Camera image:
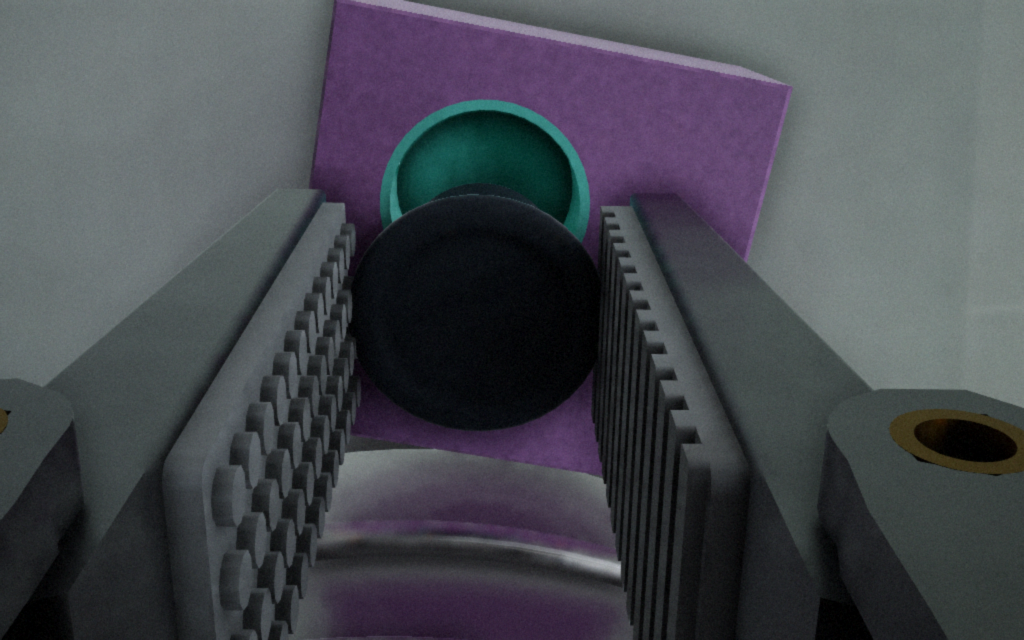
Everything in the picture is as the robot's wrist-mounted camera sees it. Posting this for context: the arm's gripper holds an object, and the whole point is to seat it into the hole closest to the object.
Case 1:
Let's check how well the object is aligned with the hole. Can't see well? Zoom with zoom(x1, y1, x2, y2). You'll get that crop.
zoom(280, 0, 790, 510)
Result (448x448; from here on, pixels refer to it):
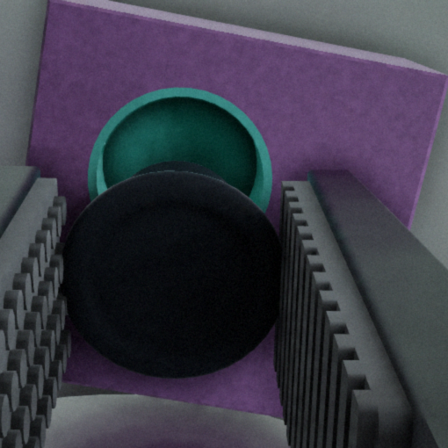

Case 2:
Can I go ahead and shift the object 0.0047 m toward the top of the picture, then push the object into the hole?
Not yet. Tilt the object's back end 9° toward the top of the picture, pivoting on its leading end. Then make that move, and slide it straight in.
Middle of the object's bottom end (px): (176,221)
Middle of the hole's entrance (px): (180,180)
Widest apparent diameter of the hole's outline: 167 px
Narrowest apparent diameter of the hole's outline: 163 px
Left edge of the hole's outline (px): (96,181)
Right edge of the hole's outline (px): (263,180)
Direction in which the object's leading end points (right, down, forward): [0.00, -0.45, 0.89]
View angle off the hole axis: 12°
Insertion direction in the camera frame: [-0.03, -0.31, 0.95]
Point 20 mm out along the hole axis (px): (181,220)

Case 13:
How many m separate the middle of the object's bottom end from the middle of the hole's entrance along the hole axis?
Hard to tell when looking along the axis: probably 0.0000 to 0.0130 m. A look from the side would settle it.
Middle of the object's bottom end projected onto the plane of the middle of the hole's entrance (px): (176,217)
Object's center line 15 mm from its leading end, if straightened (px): (176,255)
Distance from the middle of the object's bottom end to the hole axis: 0.0047 m
